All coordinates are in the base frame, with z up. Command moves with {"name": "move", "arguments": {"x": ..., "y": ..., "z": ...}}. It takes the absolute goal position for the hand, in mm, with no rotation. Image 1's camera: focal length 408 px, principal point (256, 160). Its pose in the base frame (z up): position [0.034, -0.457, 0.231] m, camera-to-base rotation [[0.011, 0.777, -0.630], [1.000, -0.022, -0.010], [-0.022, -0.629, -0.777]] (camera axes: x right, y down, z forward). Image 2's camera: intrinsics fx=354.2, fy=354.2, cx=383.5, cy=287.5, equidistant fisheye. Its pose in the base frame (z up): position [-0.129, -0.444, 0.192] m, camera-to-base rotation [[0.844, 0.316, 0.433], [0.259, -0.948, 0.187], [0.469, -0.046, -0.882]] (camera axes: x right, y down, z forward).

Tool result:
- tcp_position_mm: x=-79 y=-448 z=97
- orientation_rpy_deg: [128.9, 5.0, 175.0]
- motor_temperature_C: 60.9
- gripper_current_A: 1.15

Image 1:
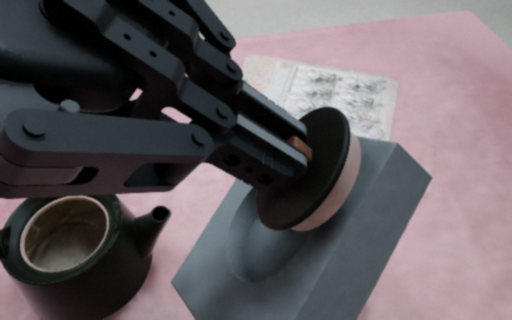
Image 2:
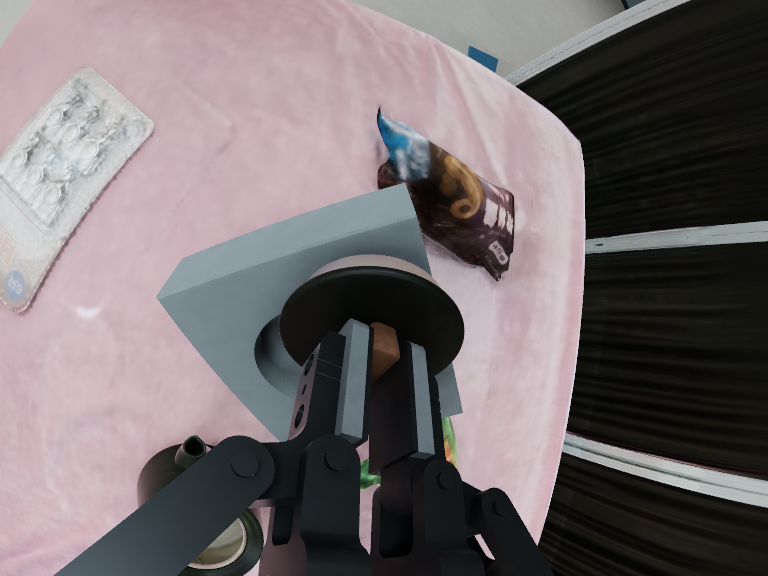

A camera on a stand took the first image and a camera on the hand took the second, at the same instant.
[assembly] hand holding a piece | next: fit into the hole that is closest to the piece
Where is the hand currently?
x=-79 y=-448 z=97

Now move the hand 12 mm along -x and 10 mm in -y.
{"name": "move", "arguments": {"x": -91, "y": -458, "z": 97}}

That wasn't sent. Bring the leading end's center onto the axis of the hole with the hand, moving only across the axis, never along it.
{"name": "move", "arguments": {"x": -78, "y": -476, "z": 70}}

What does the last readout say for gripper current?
1.15 A
